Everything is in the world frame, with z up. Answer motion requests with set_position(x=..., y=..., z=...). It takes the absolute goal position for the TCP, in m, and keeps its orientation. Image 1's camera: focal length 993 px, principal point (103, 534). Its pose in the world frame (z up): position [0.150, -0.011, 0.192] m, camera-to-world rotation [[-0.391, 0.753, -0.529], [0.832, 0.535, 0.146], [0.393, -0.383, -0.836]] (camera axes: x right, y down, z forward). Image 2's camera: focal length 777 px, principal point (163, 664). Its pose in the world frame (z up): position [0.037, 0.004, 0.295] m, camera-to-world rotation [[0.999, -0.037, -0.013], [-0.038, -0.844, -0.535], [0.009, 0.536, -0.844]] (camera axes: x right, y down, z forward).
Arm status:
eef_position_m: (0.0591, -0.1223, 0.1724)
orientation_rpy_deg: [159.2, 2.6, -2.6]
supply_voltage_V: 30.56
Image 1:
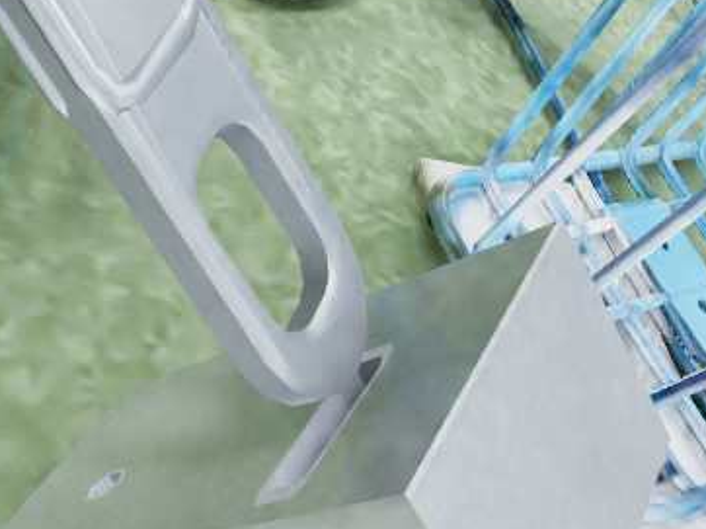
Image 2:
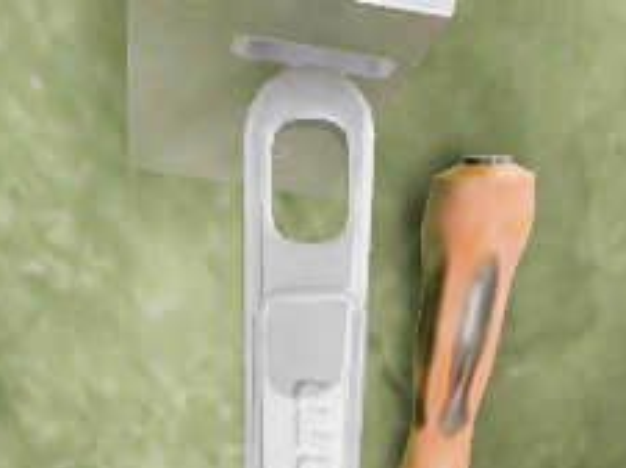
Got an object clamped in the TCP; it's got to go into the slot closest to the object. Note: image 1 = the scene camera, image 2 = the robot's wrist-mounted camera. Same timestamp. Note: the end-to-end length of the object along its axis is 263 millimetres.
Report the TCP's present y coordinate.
-0.1223
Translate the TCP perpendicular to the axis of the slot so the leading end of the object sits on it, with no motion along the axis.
set_position(x=0.0600, y=-0.1240, z=0.1681)
